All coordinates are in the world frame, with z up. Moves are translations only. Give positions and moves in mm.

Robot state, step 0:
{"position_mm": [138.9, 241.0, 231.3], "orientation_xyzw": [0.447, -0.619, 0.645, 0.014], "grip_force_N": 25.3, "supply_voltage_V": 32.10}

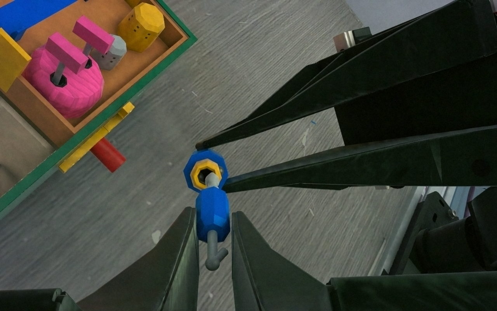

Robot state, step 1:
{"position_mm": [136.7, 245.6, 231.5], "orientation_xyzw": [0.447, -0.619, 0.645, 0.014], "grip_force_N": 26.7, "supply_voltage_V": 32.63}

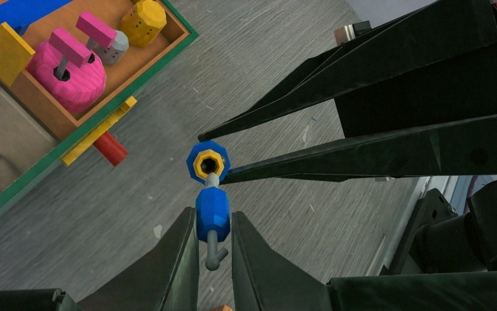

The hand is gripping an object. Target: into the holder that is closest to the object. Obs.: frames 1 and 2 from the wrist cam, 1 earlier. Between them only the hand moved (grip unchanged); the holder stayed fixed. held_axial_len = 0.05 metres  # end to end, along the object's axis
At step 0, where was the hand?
[138.9, 241.0, 231.3]
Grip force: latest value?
26.7 N
